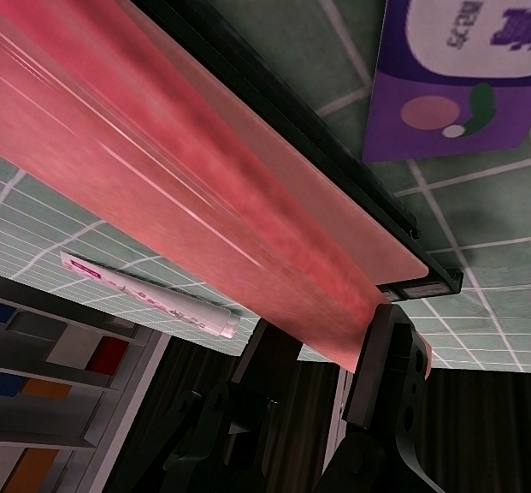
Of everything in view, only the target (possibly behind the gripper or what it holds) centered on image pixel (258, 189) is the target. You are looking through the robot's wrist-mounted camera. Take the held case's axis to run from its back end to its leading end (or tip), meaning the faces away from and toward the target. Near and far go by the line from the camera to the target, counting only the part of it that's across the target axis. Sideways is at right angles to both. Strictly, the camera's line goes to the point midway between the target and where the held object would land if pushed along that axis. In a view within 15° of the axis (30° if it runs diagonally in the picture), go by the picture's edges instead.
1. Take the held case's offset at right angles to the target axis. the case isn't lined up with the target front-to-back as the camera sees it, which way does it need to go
back, away from the camera

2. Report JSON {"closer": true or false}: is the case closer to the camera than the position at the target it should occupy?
{"closer": true}

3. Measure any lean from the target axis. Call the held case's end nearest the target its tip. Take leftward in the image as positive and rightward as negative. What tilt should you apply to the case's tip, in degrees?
6.0°

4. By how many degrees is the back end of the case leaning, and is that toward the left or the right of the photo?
6.0°, toward the left.

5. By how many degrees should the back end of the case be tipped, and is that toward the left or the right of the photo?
6.0°, toward the right.

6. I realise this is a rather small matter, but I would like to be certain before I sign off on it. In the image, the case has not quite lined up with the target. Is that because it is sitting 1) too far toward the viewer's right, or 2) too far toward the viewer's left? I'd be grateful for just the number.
1

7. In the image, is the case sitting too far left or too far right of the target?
Right

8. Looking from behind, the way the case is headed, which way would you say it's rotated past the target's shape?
Clockwise.
